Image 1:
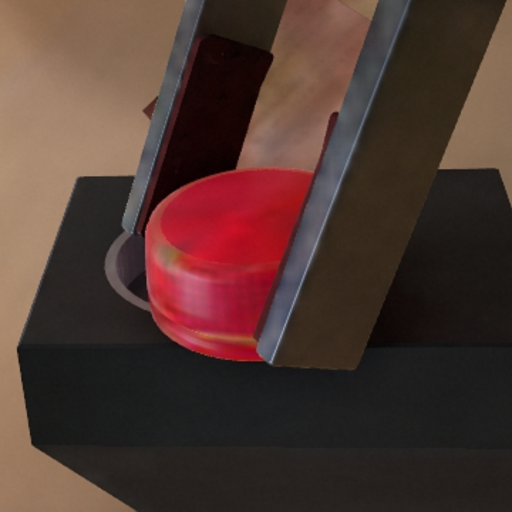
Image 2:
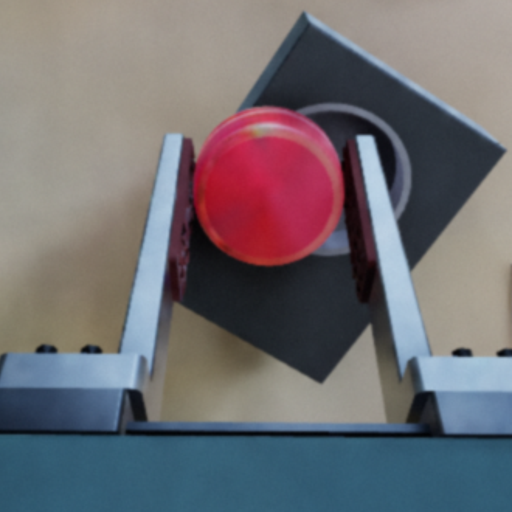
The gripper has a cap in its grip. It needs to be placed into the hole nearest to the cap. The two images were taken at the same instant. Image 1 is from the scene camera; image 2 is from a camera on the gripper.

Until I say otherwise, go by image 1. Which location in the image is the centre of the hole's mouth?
x=223, y=255

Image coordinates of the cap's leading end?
x=261, y=294

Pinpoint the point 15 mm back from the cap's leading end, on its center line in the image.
x=255, y=224

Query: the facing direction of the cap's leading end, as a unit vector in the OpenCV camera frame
[0.12, 0.86, 0.49]

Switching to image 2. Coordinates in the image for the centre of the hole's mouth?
x=329, y=181

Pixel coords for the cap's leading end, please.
x=267, y=176

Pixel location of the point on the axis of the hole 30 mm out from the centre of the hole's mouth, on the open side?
x=343, y=231

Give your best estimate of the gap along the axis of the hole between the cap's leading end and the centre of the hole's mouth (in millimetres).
1.0 mm

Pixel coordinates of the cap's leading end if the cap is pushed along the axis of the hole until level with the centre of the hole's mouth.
x=267, y=174

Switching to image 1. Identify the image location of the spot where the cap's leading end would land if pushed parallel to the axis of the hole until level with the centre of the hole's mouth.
x=261, y=299

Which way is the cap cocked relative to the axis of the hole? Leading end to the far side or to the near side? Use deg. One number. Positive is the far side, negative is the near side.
1

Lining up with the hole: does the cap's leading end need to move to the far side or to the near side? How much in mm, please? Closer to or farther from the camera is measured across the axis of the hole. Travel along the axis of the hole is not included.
Far side, 16.5 mm

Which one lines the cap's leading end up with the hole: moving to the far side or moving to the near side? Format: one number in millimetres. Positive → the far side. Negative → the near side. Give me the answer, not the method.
16.5
